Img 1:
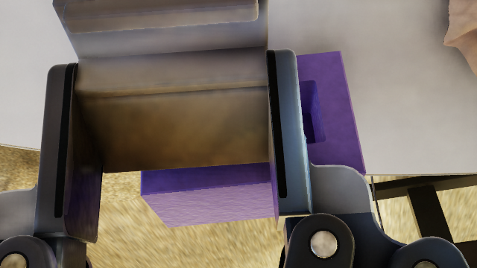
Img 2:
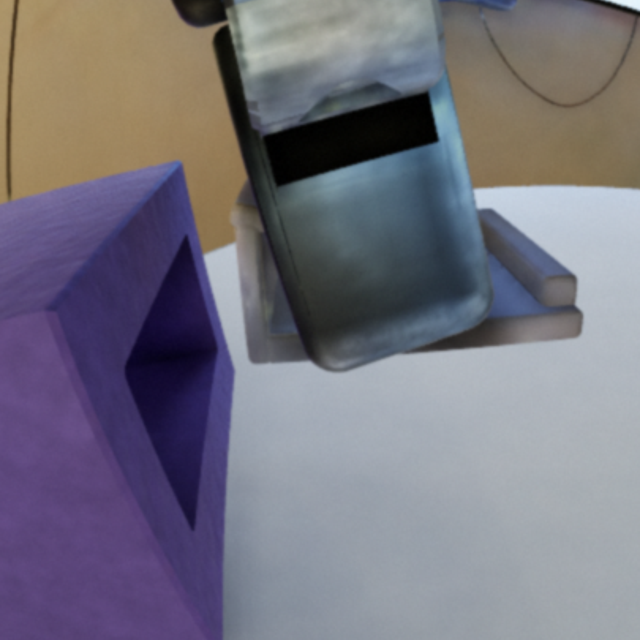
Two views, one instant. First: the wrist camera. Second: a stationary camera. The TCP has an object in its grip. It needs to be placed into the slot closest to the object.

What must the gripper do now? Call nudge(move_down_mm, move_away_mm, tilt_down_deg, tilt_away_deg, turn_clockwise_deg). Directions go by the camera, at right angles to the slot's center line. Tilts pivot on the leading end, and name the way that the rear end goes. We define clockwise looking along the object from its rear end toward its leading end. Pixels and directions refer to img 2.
nudge(14.0, -11.5, -8, 0, -1)
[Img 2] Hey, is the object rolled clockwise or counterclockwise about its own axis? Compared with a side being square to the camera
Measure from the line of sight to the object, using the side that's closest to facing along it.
counterclockwise
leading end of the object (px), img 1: (187, 136)
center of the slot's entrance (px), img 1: (245, 117)
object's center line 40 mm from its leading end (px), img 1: (161, 26)
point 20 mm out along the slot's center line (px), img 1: (241, 82)
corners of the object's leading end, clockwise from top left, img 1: (109, 112), (265, 101), (272, 163), (102, 175)
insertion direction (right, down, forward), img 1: [0.07, 0.42, 0.91]
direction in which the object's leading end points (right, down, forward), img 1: [0.04, 0.54, 0.84]
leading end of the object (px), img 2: (251, 236)
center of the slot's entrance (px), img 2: (184, 356)
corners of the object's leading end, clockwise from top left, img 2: (258, 149), (265, 256), (244, 367), (227, 203)
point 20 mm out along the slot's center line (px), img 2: (335, 325)
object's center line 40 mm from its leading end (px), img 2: (516, 224)
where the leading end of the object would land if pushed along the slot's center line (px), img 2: (182, 250)
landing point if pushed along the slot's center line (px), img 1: (193, 152)
